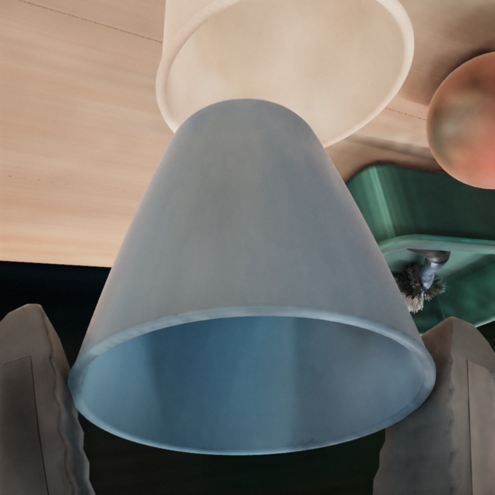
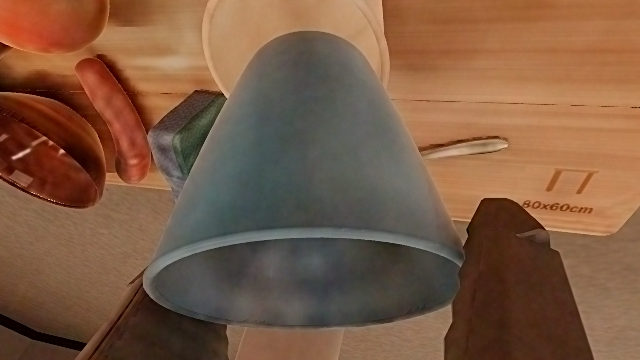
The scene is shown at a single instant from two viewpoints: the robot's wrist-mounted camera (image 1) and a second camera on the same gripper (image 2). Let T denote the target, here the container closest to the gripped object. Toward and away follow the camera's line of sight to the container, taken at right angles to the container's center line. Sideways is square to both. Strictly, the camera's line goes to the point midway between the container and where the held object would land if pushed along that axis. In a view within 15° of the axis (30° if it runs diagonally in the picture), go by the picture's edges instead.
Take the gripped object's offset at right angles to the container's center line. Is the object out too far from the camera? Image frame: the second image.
No
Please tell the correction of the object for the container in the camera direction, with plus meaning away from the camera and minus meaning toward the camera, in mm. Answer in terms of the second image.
+16 mm
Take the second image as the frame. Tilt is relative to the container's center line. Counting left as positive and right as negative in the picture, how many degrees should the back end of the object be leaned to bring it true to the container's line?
15.7°
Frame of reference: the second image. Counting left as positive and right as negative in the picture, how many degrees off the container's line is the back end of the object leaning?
-15.7°
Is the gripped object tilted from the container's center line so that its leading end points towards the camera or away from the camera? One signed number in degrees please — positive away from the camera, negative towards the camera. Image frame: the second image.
-1.2
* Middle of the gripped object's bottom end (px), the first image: (243, 157)
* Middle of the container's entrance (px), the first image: (285, 90)
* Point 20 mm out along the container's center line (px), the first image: (295, 137)
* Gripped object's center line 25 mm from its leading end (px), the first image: (245, 214)
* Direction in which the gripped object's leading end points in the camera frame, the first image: [-0.03, -0.79, 0.61]
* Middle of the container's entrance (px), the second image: (292, 68)
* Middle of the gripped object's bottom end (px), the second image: (309, 83)
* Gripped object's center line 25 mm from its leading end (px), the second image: (310, 132)
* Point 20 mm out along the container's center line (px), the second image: (279, 93)
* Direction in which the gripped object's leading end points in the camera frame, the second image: [-0.02, -0.83, 0.55]
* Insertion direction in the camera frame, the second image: [0.22, -0.74, 0.64]
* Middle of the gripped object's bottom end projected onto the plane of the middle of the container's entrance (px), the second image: (323, 51)
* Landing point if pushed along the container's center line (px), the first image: (233, 95)
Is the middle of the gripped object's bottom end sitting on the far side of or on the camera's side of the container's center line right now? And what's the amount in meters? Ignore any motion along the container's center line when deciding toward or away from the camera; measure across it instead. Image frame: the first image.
0.003 m to the camera's side
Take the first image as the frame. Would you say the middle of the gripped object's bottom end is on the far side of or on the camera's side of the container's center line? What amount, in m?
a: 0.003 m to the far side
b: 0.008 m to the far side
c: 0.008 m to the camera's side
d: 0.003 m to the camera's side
d
